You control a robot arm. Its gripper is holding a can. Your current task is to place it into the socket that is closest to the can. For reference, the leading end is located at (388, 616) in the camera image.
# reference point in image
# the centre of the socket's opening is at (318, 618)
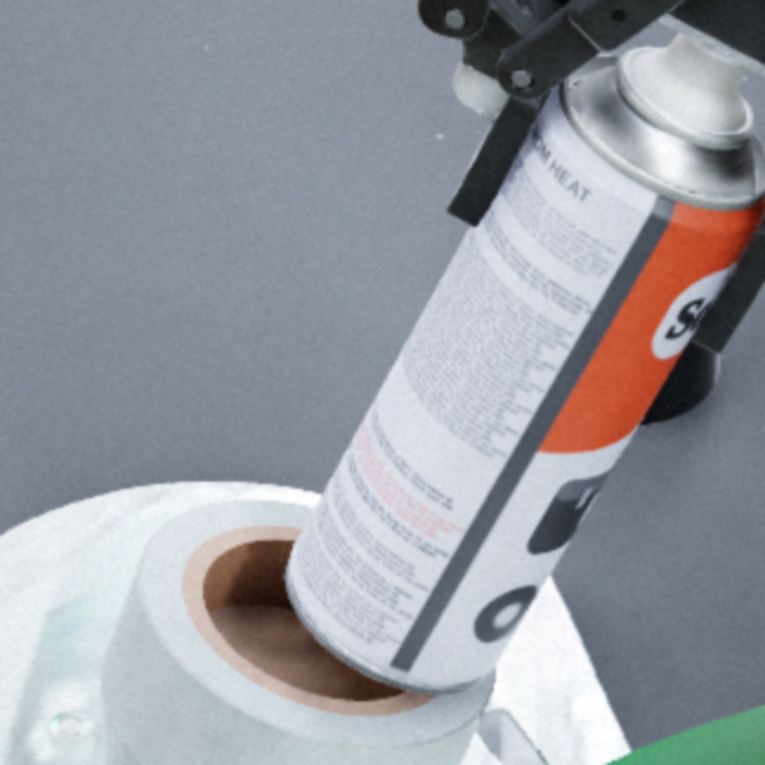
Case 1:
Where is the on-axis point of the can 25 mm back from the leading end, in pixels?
(435, 535)
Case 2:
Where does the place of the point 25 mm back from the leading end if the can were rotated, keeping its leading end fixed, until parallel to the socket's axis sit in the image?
(424, 532)
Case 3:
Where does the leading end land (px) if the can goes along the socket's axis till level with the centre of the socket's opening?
(383, 628)
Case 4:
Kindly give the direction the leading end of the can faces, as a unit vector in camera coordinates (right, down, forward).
[-0.40, 0.76, 0.52]
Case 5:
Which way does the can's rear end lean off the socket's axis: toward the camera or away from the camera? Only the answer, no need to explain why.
Away
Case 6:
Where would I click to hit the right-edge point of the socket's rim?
(431, 666)
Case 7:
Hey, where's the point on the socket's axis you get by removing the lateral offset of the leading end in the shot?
(323, 607)
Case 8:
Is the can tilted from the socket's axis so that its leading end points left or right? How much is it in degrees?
6° left
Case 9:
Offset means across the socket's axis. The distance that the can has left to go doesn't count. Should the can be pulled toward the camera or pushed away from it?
pulled
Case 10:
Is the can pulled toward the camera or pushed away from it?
pushed
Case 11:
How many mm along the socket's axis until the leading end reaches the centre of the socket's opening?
3.4 mm
